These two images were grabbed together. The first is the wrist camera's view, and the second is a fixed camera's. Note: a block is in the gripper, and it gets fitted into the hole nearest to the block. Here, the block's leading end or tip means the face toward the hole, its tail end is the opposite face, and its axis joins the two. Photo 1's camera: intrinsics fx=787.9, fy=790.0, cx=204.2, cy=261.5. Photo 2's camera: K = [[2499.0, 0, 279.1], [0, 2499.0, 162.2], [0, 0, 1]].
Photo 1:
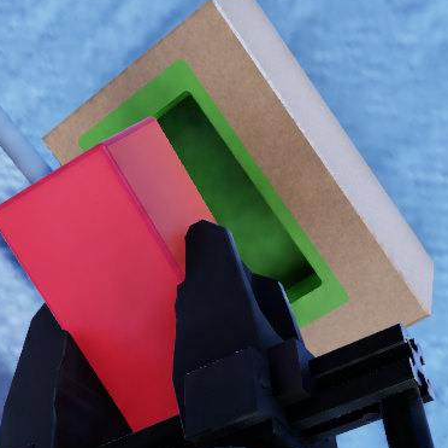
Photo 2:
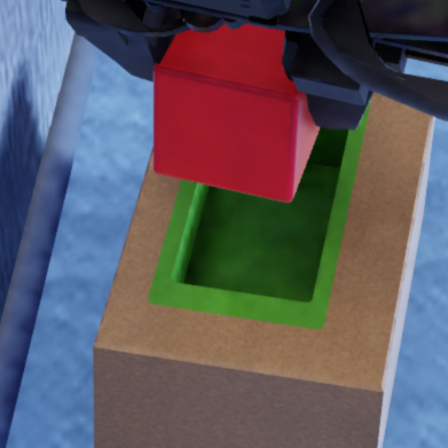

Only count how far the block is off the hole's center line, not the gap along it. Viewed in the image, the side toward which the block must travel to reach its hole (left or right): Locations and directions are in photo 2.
Right
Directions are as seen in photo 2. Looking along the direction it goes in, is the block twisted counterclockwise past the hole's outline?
No.
